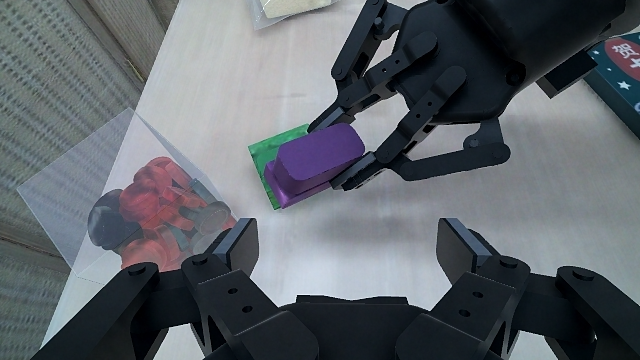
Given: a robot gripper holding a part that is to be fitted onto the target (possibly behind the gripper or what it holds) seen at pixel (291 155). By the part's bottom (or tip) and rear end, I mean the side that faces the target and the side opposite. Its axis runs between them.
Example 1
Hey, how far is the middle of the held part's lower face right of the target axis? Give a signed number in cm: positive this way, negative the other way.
+1.07
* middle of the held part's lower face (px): [309, 175]
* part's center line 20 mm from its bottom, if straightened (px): [306, 161]
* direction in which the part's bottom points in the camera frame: [-0.27, 0.42, 0.87]
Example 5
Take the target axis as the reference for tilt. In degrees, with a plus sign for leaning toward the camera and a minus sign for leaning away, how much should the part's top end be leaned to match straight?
-7°
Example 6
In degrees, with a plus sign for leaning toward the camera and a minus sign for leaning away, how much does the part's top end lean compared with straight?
+7°
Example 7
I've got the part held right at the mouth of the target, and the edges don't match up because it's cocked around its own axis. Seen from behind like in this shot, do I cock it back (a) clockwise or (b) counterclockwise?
a
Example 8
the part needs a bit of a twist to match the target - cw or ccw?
cw
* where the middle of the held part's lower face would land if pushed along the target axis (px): [310, 184]
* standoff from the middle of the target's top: 1.41 cm
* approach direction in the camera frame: [0.06, 0.49, 0.87]
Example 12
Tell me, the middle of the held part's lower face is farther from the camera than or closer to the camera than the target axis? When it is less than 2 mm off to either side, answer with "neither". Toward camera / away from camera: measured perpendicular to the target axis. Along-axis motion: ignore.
closer
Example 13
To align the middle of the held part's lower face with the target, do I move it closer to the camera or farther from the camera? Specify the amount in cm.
3.13 cm farther
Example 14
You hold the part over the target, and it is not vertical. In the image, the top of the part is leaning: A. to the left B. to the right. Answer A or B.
B
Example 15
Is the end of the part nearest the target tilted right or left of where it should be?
left
